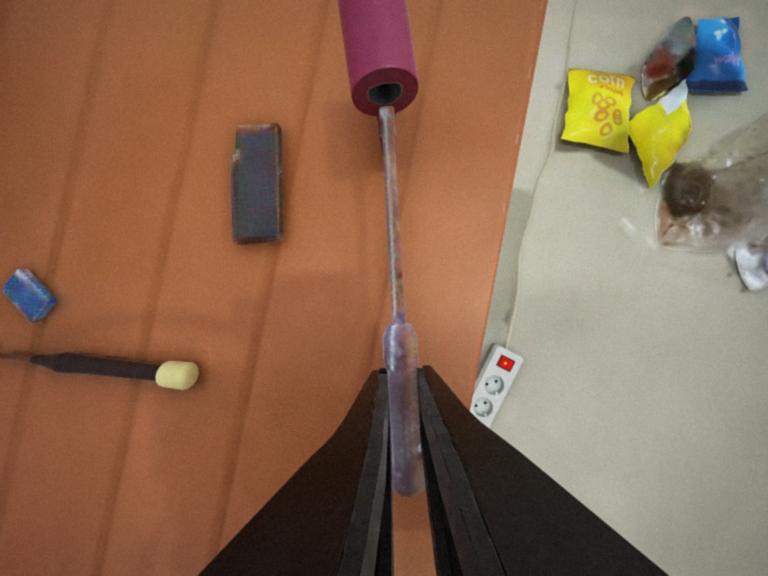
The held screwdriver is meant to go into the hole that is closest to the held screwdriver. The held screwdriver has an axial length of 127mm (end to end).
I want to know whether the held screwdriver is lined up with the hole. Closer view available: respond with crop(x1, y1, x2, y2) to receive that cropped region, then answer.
crop(290, 30, 440, 180)
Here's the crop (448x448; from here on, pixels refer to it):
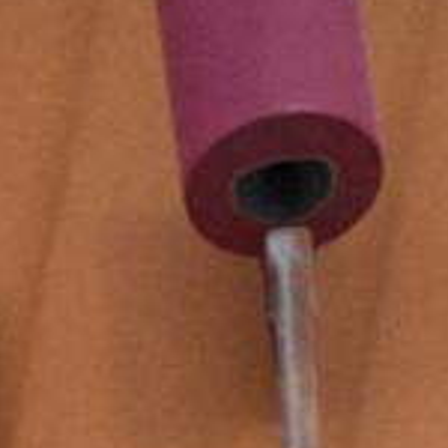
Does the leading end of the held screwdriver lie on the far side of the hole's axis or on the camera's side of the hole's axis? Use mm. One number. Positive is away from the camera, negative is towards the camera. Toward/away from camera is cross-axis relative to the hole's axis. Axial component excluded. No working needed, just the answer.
+5
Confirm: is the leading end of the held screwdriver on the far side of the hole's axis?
yes
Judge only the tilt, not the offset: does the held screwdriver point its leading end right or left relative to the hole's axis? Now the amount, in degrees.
5° right
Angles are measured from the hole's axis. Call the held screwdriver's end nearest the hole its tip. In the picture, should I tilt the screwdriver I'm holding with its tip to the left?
Yes
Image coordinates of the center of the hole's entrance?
[284, 193]
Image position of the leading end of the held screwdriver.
[288, 232]
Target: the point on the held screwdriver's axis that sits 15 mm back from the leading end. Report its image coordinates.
[295, 364]
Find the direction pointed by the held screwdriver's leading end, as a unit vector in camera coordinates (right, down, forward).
[-0.06, -1.00, 0.02]
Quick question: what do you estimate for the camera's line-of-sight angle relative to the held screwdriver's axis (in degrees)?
56
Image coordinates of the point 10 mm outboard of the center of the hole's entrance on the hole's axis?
[297, 284]
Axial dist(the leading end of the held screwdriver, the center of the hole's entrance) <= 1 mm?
yes
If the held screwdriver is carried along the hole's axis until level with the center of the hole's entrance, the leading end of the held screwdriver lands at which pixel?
[287, 226]
